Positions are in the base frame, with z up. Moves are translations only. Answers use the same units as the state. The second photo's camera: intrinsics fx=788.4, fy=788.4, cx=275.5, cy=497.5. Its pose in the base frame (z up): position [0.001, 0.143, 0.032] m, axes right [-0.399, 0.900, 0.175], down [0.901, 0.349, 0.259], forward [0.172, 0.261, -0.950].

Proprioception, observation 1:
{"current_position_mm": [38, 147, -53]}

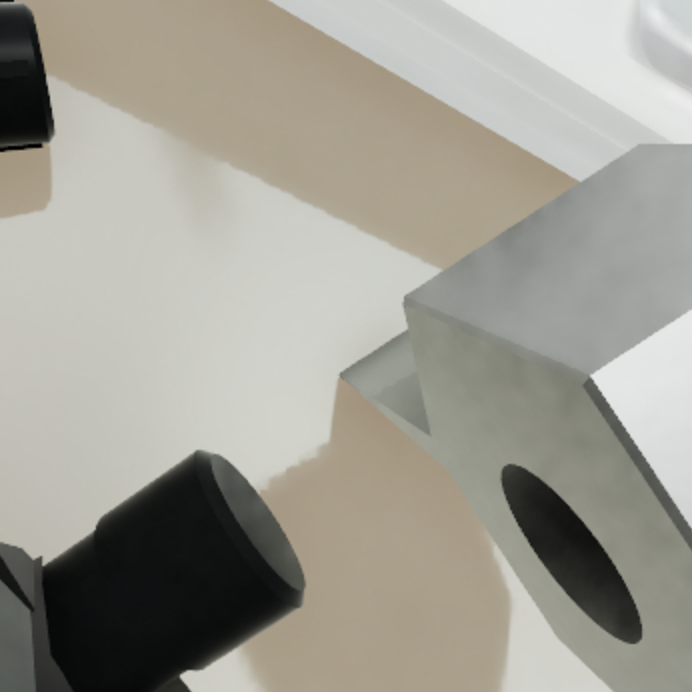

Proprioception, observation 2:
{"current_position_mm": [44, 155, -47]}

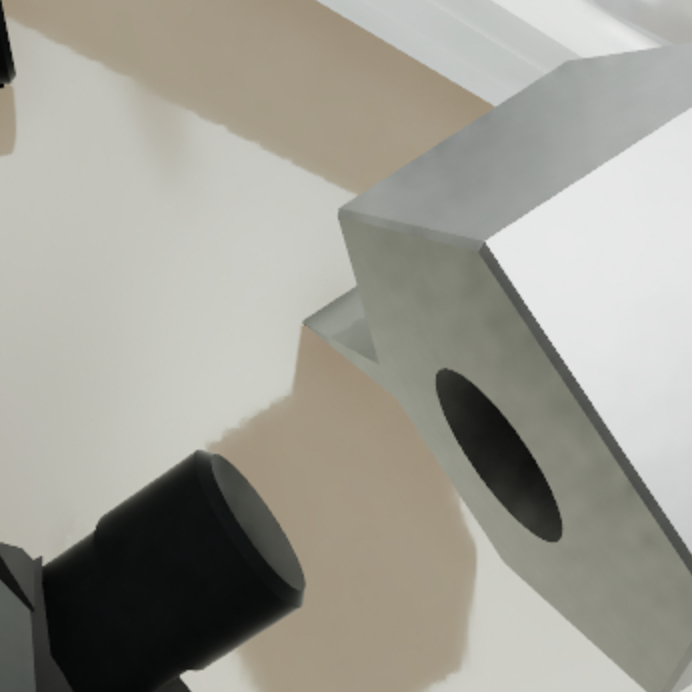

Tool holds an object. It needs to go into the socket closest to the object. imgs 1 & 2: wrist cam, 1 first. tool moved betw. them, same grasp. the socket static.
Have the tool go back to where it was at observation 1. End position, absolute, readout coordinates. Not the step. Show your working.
Now at [44, 155, -47]
Move by [-6, -8, -6]
x: 44 - 6 = 38
y: 155 - 8 = 147
z: -47 - 6 = -53
So: [38, 147, -53]
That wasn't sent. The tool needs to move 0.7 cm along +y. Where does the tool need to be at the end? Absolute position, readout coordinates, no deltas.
[44, 162, -47]
